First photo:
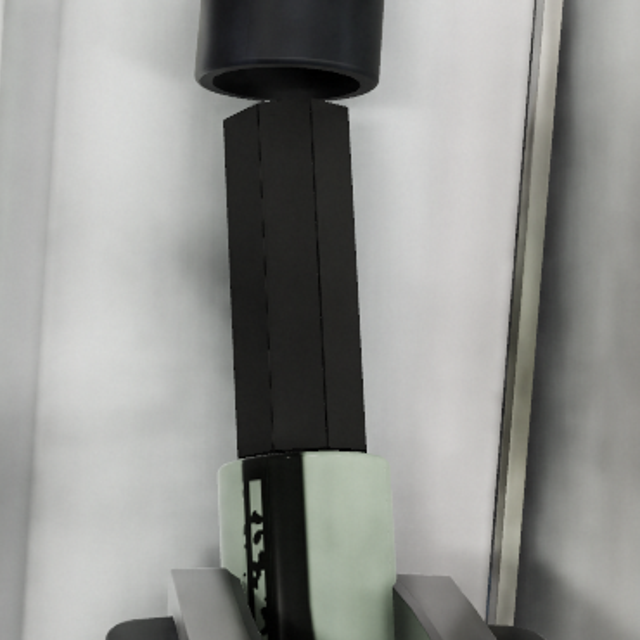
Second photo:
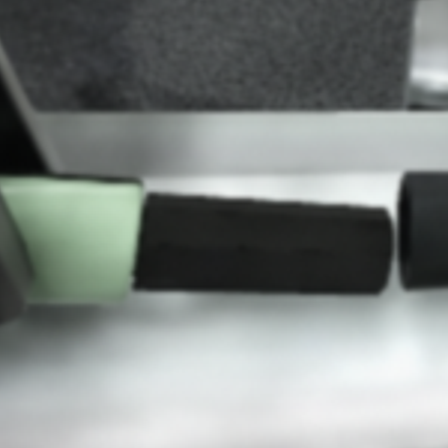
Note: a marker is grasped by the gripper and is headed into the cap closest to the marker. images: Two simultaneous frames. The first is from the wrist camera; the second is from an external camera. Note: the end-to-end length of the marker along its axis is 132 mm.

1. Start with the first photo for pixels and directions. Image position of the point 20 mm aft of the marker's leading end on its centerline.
(294, 306)

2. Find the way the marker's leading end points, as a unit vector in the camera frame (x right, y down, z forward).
[-0.02, -0.99, 0.13]

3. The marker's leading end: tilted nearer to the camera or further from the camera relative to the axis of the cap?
further

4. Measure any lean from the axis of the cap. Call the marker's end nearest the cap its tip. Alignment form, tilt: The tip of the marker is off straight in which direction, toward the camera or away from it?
The tip is off straight by 9° away from the camera.

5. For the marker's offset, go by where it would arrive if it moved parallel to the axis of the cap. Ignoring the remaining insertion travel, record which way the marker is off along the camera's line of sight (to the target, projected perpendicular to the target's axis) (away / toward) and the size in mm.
Away, 3.3 mm

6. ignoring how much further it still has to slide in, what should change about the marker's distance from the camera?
make it closer

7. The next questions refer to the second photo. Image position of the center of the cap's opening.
(403, 230)

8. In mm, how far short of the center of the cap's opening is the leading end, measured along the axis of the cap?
3.3 mm

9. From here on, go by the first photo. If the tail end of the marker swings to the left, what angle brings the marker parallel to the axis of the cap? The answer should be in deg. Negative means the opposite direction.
7

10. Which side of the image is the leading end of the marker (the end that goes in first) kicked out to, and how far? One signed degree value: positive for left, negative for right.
7°

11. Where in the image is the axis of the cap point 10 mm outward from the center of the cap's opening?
(277, 181)

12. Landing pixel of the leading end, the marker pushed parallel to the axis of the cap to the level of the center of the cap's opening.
(288, 91)

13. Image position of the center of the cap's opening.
(285, 84)

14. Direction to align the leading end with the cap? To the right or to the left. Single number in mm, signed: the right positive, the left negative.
-0.4

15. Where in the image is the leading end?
(286, 122)

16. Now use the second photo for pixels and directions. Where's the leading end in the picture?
(381, 251)

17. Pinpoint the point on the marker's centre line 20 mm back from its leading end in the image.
(253, 245)

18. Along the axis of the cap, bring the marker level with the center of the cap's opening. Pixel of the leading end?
(402, 250)
